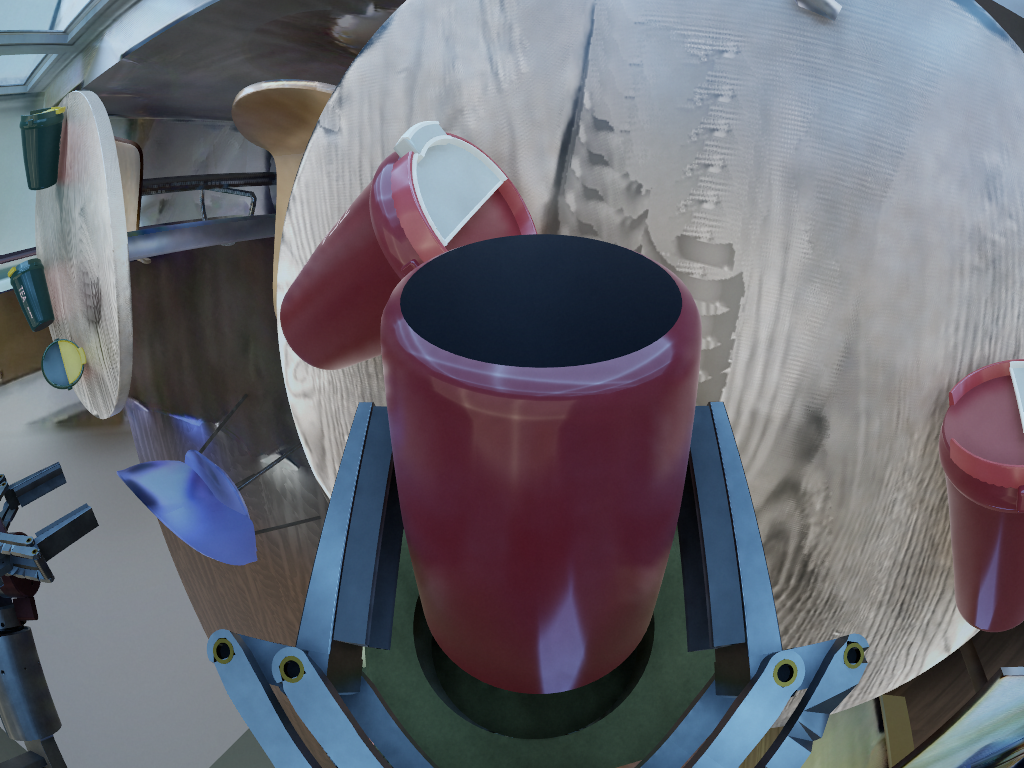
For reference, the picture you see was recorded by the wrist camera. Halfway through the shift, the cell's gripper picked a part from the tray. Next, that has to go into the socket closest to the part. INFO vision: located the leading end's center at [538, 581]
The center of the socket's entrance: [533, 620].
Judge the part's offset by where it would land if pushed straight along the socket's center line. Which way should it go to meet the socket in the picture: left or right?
Left
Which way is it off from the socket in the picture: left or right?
Right
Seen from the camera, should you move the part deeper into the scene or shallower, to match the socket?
Shallower
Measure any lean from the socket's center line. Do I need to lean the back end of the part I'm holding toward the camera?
Yes.
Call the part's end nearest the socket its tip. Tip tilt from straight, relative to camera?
8° toward the camera.
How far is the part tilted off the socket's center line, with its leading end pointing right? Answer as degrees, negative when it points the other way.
-1
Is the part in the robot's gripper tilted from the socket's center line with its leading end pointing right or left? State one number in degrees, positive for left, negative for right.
1
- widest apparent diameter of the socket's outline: 241 px
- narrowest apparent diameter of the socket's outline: 222 px
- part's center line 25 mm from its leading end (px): [539, 545]
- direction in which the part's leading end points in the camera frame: [0.04, 0.78, 0.63]
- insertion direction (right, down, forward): [0.05, 0.69, 0.72]
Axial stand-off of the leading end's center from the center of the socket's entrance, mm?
Can't tell exactly when looking along the axis: probably 3 to 22 mm. A look from the side would help.
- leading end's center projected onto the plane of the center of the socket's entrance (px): [538, 588]
